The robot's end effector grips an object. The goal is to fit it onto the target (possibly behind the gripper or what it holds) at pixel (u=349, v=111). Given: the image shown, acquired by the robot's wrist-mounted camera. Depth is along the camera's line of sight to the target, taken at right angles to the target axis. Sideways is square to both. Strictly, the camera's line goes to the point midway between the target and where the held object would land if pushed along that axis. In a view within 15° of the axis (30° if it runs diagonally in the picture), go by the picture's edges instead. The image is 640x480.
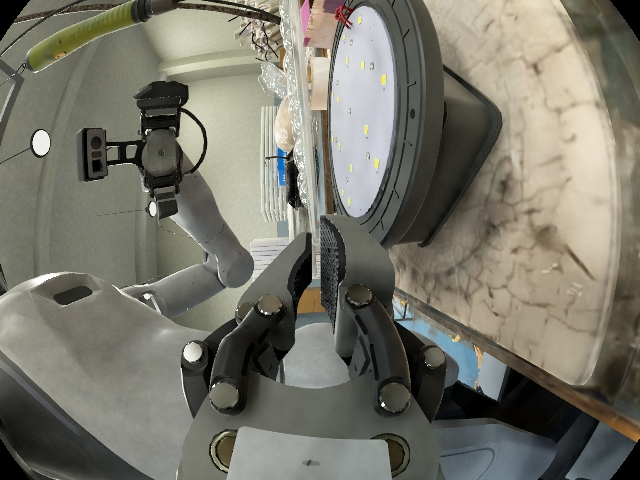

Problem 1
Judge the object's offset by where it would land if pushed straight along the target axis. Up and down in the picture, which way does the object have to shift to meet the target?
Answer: Down

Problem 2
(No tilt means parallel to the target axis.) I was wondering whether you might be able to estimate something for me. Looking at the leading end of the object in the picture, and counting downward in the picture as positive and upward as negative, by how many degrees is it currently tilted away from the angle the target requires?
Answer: -5.7°

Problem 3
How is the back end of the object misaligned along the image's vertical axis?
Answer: Tilted down

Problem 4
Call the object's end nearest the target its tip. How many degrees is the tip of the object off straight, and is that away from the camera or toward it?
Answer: 3.0°, toward the camera
